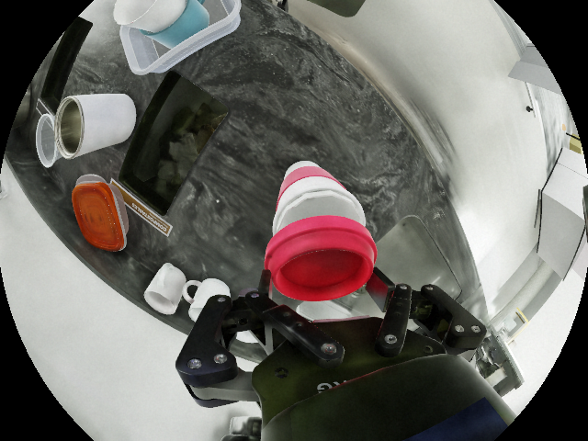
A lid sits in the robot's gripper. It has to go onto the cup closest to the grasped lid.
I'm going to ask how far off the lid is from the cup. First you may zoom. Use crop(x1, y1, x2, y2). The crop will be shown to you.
crop(240, 180, 410, 350)
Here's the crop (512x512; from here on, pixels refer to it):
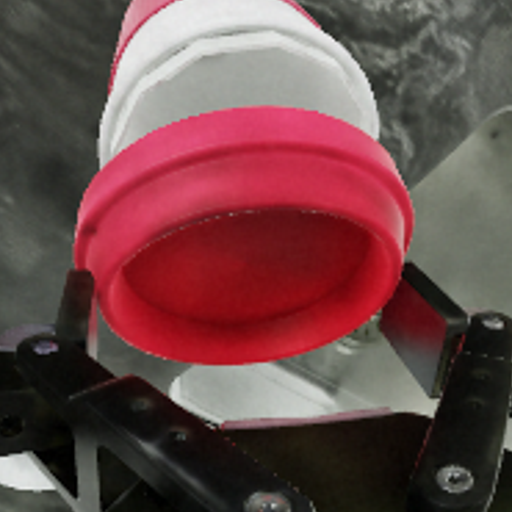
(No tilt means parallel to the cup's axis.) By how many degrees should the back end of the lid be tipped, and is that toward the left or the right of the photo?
5°, toward the right.
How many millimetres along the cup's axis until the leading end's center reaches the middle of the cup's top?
21.7 mm
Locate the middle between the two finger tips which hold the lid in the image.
(241, 283)
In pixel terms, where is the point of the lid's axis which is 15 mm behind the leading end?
(249, 275)
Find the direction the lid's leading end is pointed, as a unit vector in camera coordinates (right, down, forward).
[-0.03, -0.67, 0.74]
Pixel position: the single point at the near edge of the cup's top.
(214, 47)
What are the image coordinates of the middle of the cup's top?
(247, 169)
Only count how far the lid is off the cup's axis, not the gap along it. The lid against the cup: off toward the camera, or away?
away
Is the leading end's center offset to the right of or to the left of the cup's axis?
Left
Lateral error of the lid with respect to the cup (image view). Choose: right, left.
Left
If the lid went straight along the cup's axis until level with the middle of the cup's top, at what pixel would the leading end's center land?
(231, 185)
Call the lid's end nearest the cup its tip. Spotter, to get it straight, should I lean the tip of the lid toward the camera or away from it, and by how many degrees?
Away from the camera, 13°
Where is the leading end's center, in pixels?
(242, 229)
